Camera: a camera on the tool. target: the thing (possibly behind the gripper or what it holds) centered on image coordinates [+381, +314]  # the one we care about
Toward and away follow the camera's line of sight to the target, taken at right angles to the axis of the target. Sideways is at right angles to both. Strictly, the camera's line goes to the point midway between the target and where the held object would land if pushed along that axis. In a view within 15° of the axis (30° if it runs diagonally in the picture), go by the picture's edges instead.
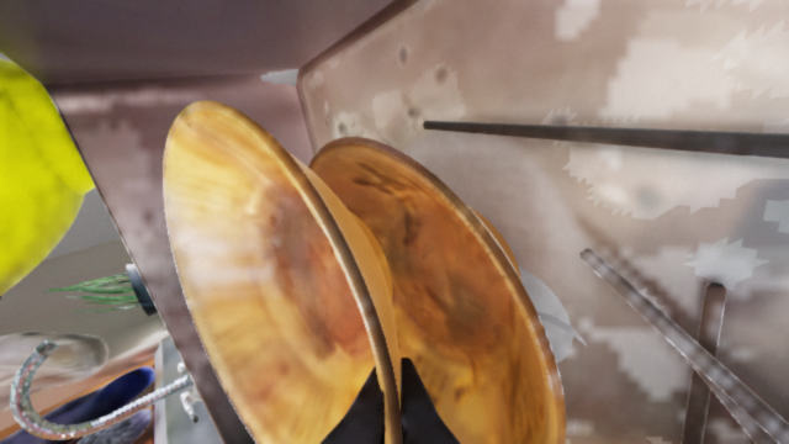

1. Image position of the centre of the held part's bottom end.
(341, 270)

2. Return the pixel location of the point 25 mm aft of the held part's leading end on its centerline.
(304, 287)

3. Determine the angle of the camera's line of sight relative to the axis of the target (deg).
66

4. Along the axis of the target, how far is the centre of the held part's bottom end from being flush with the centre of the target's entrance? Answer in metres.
0.0114 m

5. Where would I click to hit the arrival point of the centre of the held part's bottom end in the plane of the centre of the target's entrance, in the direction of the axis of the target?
(358, 262)

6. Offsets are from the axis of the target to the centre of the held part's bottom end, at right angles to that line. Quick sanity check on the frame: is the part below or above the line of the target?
Above

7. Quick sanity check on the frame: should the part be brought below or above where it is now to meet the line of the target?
Below

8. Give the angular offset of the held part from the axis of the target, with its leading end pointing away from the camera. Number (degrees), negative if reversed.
13

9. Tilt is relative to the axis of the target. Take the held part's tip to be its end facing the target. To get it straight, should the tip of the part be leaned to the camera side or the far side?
Lean it 13° to the camera side.

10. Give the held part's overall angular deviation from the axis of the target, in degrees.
13
